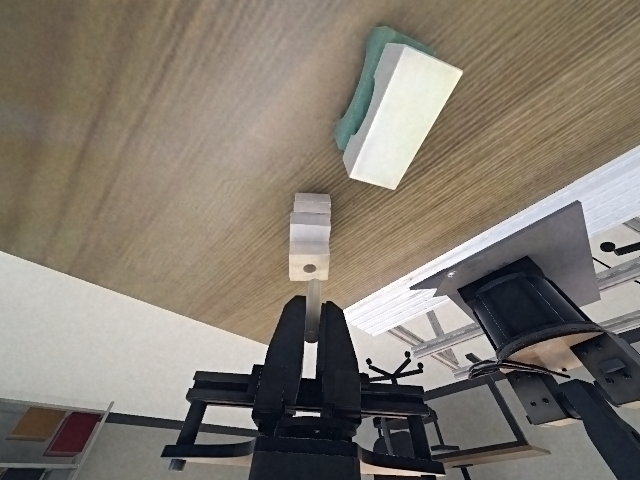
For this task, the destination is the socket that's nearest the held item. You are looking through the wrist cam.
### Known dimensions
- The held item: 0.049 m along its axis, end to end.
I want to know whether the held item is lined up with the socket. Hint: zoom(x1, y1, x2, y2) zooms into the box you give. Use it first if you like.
zoom(260, 240, 360, 340)
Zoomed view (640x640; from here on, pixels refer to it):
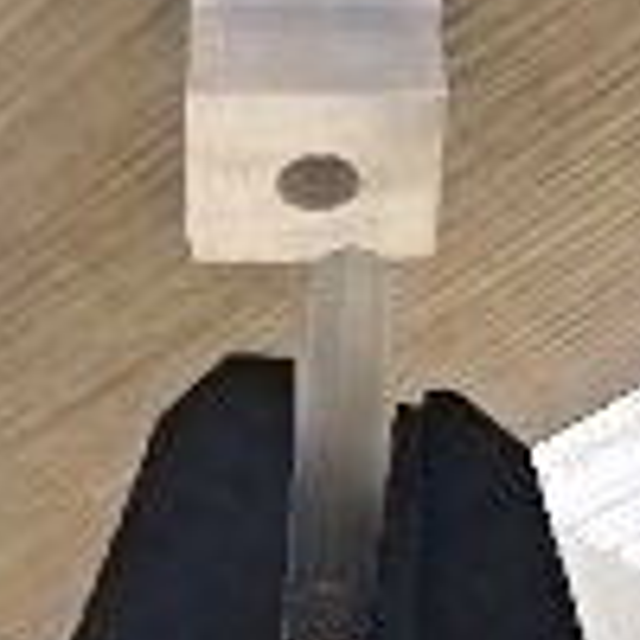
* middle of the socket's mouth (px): (318, 184)
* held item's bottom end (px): (352, 278)
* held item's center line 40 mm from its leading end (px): (335, 544)
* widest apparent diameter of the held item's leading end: 78 px
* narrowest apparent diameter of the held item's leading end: 65 px
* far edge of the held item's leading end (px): (353, 310)
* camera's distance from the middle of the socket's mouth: 17.7 cm
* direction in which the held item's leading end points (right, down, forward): [0.02, -0.41, 0.91]
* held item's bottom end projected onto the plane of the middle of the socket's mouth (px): (347, 188)
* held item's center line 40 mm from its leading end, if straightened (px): (373, 627)
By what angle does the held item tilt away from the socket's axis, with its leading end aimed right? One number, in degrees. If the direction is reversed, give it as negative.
+4
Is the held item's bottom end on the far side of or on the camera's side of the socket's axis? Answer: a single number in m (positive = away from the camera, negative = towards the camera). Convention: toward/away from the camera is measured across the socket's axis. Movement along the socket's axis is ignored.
+0.001
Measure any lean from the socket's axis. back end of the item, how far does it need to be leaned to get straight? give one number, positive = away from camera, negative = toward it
+17°
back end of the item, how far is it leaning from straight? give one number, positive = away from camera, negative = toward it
-17°
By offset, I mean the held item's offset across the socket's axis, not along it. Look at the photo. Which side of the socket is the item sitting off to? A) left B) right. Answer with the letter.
B
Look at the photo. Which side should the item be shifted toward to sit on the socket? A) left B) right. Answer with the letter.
A
